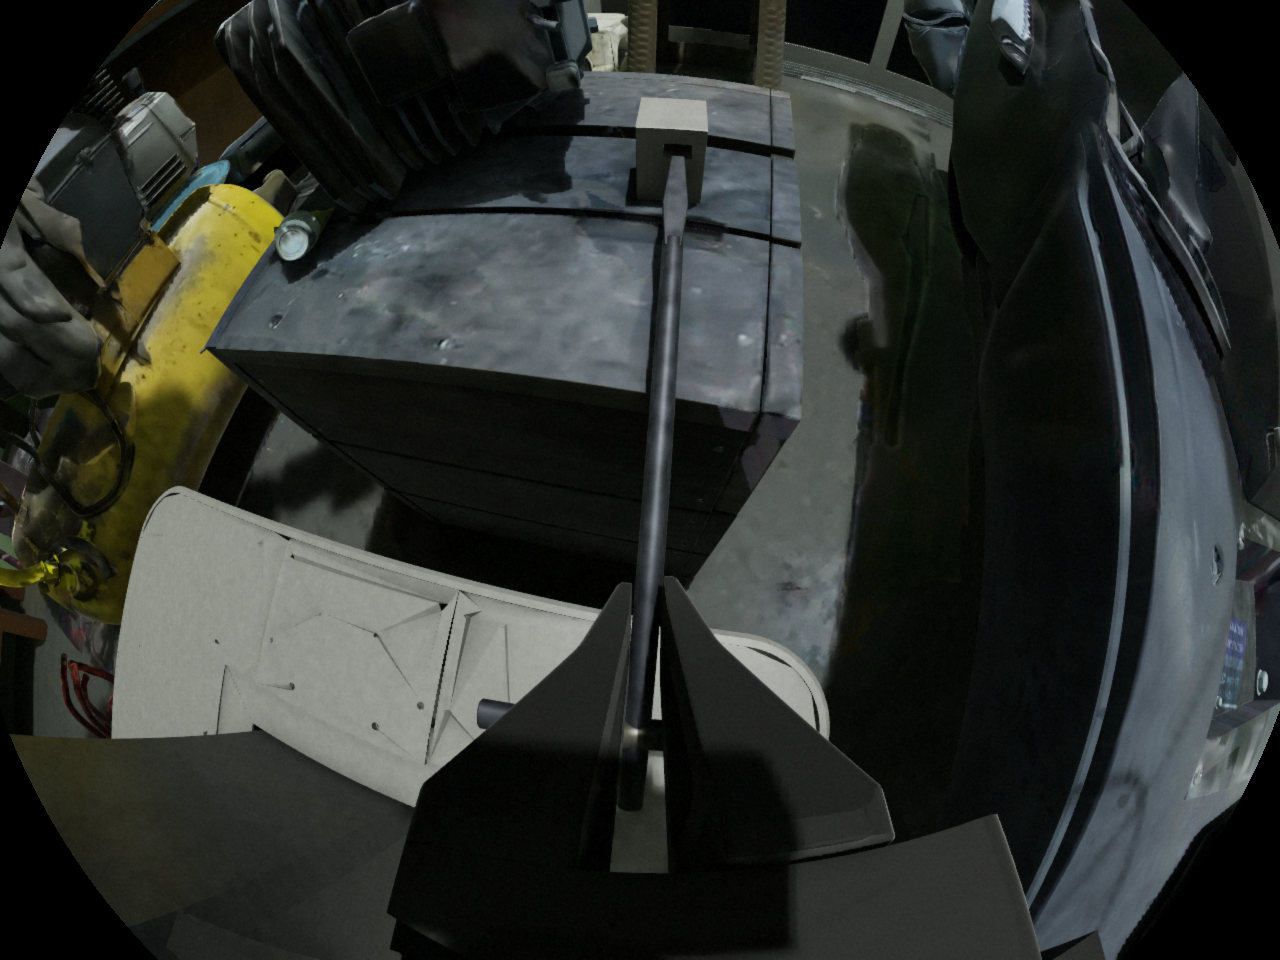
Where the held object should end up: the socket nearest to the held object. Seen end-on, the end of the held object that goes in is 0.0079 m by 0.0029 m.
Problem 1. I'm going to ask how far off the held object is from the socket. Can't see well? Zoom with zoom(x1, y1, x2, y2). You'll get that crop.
zoom(620, 110, 720, 210)
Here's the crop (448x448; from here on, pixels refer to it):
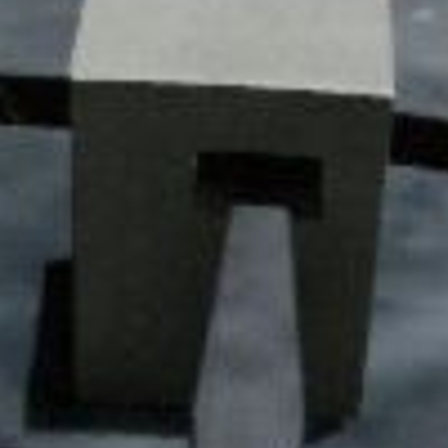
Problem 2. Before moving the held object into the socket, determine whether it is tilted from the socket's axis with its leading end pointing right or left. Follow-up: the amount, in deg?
0 degrees
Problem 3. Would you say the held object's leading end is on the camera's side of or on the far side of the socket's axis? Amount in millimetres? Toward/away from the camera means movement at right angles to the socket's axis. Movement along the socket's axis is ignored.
2.2 mm to the camera's side
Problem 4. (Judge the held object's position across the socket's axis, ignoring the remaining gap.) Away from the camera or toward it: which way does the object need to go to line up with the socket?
away
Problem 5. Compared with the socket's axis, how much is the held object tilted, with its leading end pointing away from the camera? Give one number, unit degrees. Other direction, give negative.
-7
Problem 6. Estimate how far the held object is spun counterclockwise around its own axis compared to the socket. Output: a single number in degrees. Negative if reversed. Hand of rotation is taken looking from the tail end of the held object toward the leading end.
-1
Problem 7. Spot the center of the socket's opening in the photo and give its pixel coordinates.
(259, 186)
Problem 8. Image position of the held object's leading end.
(259, 208)
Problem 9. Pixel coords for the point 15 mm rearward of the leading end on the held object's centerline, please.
(254, 311)
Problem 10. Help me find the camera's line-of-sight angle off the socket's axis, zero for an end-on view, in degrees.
29
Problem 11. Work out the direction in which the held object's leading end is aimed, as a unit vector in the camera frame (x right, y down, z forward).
[0.08, -0.97, 0.23]
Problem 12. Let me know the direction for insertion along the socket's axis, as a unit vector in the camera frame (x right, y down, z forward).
[0.08, -0.94, 0.34]
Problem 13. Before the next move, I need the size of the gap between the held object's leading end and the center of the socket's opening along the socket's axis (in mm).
8.2
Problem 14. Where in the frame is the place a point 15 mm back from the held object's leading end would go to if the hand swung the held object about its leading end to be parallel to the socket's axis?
(256, 294)
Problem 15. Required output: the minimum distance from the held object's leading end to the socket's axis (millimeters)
2.2
